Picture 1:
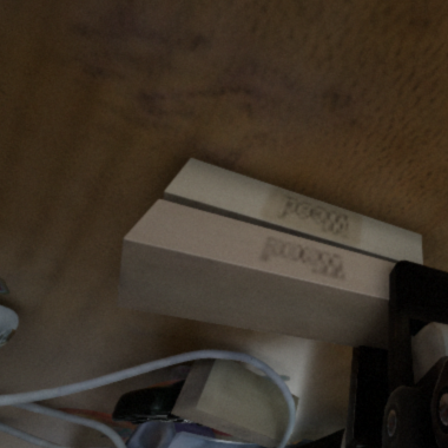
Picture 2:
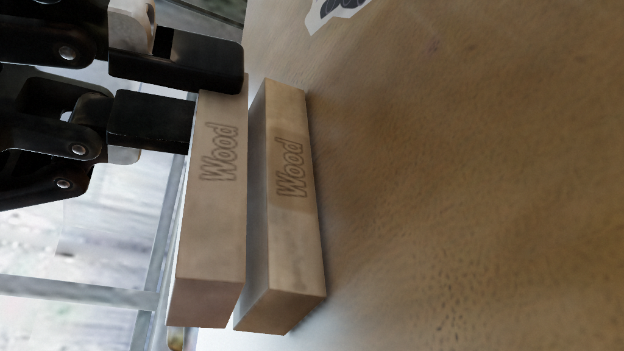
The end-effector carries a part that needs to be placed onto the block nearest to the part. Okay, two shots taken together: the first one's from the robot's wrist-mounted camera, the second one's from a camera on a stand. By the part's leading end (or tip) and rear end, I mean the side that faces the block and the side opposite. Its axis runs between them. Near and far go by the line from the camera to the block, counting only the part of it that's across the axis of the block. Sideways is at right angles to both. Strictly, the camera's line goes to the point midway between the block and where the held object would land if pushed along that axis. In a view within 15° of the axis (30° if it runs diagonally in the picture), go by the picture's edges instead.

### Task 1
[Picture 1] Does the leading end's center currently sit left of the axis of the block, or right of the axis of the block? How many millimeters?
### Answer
0 mm
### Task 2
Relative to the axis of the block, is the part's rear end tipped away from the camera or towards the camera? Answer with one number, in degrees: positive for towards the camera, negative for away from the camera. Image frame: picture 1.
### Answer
8
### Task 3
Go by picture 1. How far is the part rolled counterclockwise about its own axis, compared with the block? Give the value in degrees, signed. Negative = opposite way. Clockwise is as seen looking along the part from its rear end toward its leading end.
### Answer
1
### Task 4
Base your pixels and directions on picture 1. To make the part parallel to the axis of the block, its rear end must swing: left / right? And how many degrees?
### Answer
1 deg left
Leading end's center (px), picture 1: [297, 267]
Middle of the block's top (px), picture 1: [299, 258]
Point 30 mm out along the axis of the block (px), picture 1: [270, 358]
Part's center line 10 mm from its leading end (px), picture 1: [291, 294]
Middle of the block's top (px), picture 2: [250, 187]
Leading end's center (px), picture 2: [238, 184]
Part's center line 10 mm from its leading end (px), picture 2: [203, 179]
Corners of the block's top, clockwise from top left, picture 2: [264, 74], [269, 289], [231, 333], [238, 127]
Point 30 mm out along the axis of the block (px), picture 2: [142, 162]
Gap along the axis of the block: 3 mm
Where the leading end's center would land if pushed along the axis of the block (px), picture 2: [250, 187]
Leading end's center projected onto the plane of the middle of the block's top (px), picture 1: [300, 257]
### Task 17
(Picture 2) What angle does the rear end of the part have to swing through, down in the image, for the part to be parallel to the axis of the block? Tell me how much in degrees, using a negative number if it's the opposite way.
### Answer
-5
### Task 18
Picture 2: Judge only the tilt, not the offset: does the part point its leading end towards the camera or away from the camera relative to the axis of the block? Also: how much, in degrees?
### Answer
6 deg towards
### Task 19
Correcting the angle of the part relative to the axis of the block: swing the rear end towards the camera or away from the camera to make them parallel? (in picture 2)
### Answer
Towards
